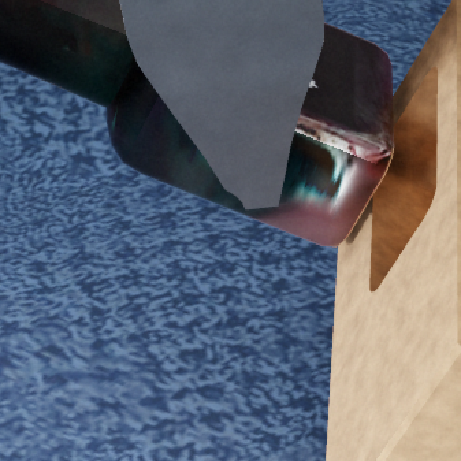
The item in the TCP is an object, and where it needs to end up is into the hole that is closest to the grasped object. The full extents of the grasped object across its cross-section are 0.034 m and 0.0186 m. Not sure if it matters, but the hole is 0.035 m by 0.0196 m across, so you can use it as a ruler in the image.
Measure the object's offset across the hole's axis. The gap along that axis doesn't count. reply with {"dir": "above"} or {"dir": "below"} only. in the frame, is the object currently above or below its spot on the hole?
{"dir": "above"}
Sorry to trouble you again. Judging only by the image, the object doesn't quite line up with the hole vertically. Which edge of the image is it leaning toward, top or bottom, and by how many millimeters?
Top, 1 mm
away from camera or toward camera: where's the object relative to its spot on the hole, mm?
away from camera, 21 mm
